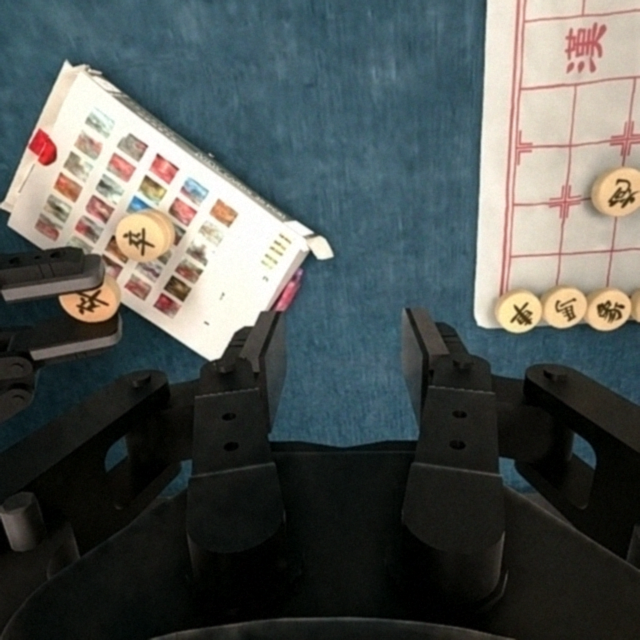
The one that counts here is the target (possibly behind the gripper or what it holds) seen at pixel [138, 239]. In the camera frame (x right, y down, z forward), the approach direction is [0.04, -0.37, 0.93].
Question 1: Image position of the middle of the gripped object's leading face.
[93, 289]
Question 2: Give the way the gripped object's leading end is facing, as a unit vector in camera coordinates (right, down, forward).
[-0.09, -0.59, 0.80]
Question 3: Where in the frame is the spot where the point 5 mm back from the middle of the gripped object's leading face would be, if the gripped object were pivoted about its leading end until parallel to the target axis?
[88, 293]
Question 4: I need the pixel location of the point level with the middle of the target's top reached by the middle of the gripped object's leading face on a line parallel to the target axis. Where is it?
[121, 271]
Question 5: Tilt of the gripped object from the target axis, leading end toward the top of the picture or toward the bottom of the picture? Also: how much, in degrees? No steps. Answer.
15 degrees up
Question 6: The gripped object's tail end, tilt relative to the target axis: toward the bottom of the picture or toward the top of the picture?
Down
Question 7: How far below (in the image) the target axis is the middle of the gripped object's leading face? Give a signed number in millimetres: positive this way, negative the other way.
17.2
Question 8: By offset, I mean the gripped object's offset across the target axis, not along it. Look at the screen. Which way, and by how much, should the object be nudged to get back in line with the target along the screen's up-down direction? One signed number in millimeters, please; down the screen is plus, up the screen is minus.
-17.2 mm
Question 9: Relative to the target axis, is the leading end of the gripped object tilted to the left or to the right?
Left
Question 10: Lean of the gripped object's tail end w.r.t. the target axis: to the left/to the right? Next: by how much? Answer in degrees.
7 degrees right
